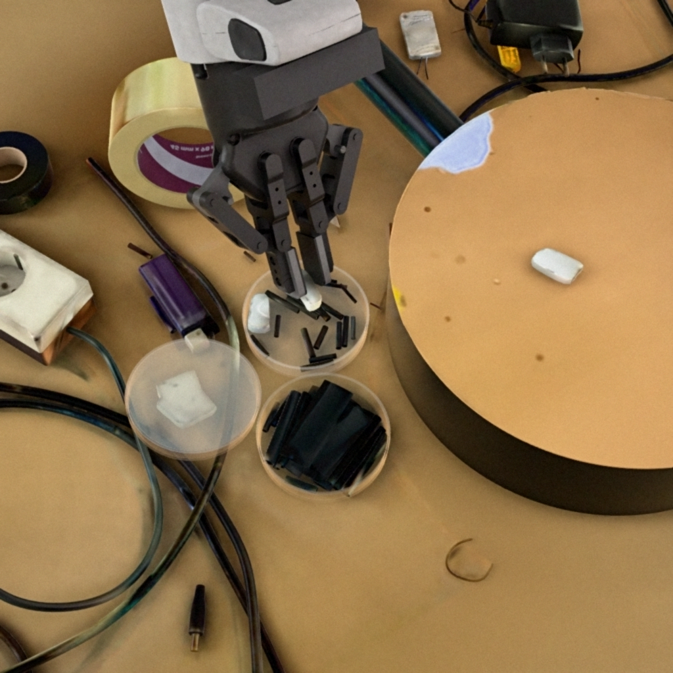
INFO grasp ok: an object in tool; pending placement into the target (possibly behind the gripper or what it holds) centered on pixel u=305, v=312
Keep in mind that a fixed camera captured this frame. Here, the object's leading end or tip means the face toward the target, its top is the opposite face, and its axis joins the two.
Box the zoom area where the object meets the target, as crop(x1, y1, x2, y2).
crop(210, 190, 450, 430)
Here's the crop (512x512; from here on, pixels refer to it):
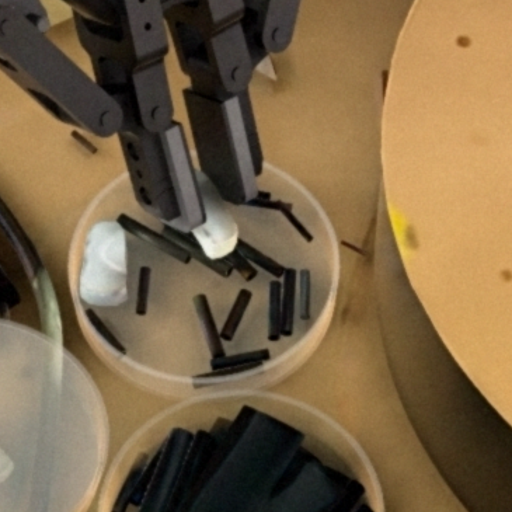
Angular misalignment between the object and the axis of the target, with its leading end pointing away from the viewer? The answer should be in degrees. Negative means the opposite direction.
-10
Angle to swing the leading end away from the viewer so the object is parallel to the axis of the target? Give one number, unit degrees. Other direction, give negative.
10
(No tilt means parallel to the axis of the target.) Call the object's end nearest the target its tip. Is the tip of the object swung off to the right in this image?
No.
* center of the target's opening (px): (203, 262)
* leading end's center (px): (203, 220)
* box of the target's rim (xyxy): [73, 153, 334, 376]
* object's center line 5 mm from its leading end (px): (204, 210)
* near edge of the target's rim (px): (208, 377)
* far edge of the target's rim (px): (199, 153)
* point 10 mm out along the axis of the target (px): (203, 246)
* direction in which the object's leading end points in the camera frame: [-0.11, 0.64, 0.76]
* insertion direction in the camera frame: [0.00, 0.50, 0.87]
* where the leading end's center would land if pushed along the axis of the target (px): (204, 261)
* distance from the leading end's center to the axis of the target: 1 mm
